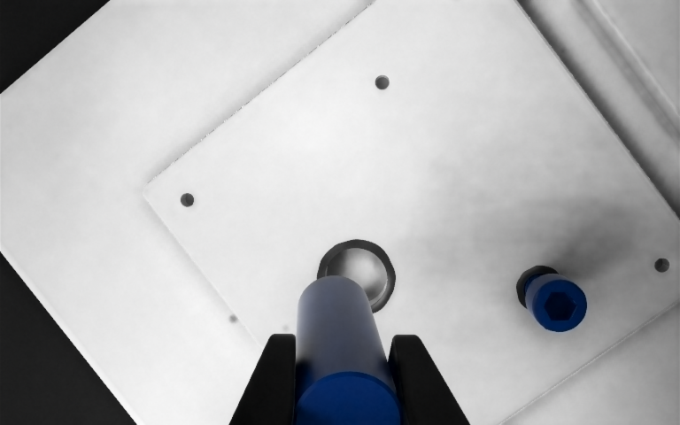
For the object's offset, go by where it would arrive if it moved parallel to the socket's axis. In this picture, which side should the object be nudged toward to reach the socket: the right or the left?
It should be nudged toward the right.
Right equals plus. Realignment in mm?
4 mm
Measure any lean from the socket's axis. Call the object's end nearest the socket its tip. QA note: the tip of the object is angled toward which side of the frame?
Left
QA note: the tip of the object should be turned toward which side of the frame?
Right
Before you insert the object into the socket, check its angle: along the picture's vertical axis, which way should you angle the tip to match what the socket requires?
Down
